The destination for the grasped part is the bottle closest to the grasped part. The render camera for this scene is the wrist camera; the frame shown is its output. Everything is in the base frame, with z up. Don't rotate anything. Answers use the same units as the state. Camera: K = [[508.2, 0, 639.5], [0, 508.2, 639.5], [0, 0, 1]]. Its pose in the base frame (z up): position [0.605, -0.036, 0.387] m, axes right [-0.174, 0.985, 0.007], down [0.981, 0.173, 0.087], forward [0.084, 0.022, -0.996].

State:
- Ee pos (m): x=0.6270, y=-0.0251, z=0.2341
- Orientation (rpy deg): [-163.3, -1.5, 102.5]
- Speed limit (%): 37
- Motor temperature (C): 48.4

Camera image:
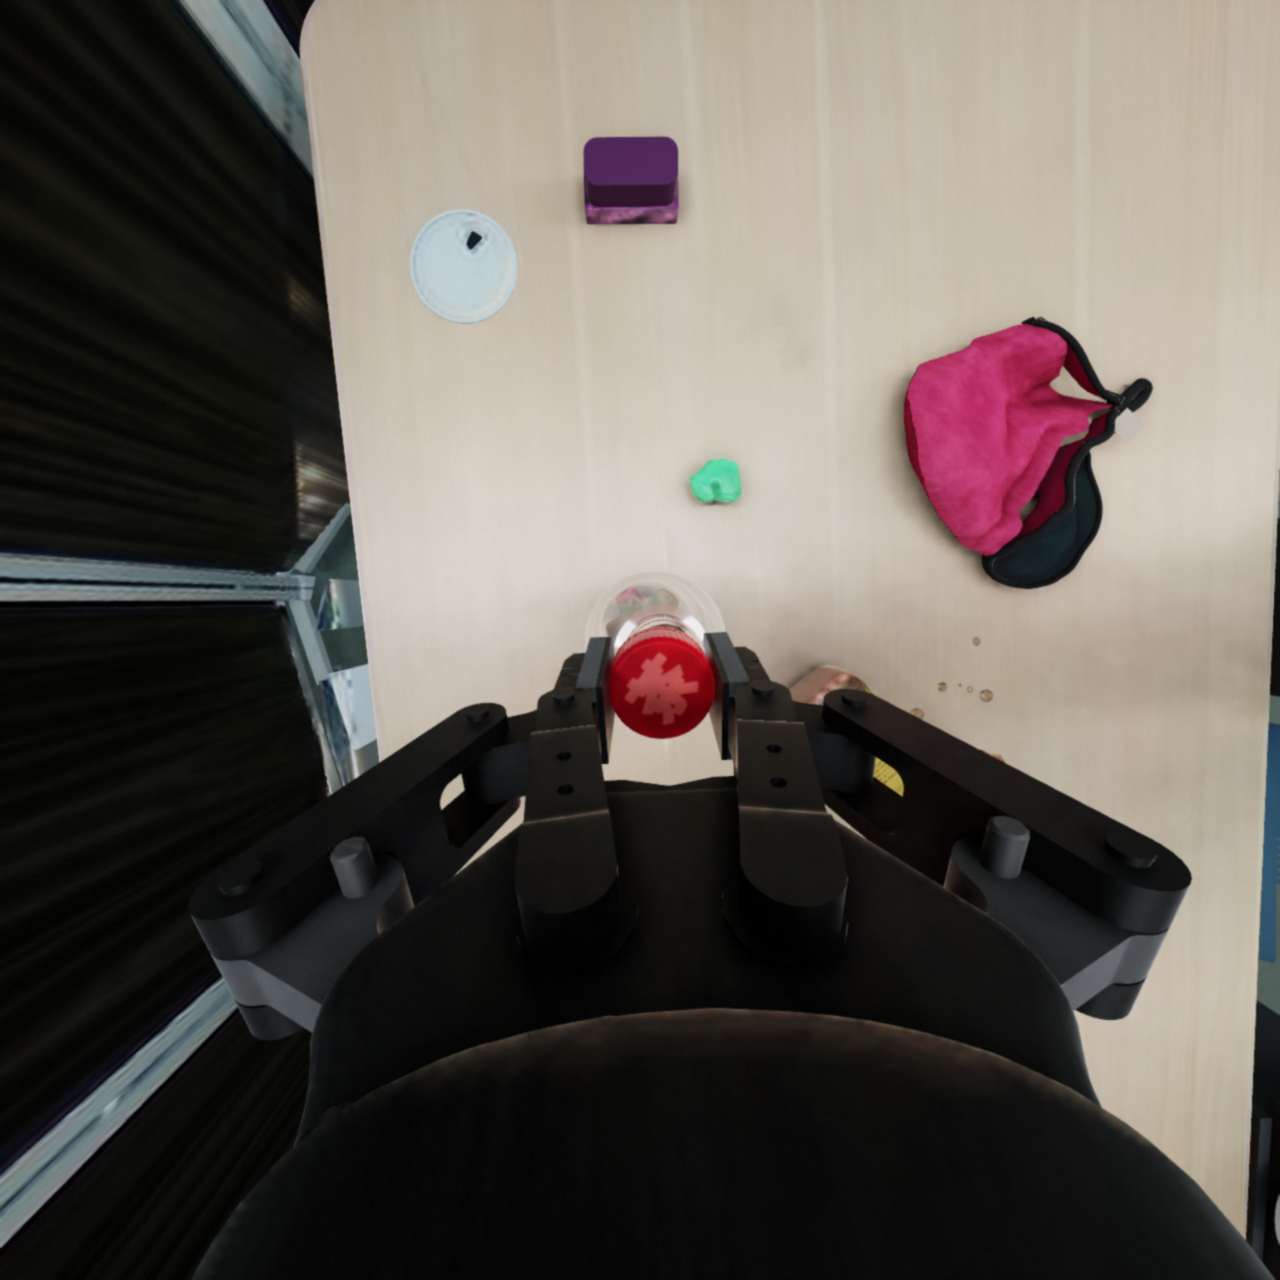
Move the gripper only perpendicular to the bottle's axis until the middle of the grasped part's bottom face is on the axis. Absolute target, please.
x=0.6225, y=-0.0242, z=0.2341
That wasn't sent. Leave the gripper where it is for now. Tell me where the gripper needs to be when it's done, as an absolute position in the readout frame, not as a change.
x=0.6270, y=-0.0251, z=0.2341
